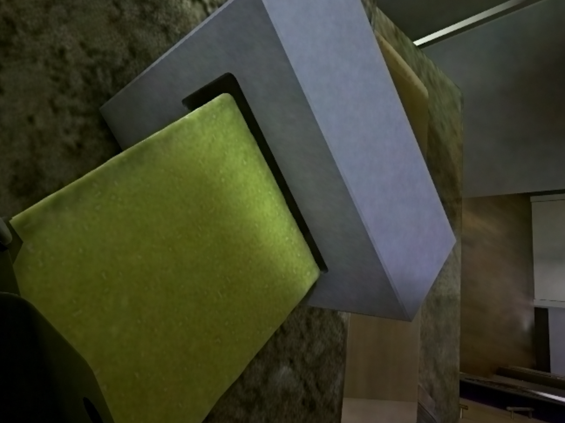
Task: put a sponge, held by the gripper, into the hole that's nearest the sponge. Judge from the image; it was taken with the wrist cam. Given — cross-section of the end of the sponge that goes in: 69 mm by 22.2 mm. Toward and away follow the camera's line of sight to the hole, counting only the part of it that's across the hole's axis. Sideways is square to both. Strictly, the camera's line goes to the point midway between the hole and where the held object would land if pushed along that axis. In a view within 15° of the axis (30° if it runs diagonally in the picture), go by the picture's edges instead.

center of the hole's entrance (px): x=254, y=184
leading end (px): x=257, y=190
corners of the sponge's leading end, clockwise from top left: x=191, y=111, x=232, y=89, x=326, y=271, x=277, y=269
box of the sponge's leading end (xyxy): [191, 89, 326, 271]
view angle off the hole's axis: 49°

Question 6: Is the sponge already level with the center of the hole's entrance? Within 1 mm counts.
yes
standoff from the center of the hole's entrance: 0 mm
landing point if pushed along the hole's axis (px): x=258, y=189

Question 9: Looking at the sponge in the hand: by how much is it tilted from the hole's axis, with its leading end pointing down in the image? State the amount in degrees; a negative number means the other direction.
0

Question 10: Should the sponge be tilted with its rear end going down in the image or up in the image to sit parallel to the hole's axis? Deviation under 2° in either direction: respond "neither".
neither

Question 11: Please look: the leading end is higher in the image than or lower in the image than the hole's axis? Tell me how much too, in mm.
lower, 2 mm

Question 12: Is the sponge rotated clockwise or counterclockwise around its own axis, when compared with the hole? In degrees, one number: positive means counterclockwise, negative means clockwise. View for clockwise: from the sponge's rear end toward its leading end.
1

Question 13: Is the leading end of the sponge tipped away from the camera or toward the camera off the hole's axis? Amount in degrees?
0°
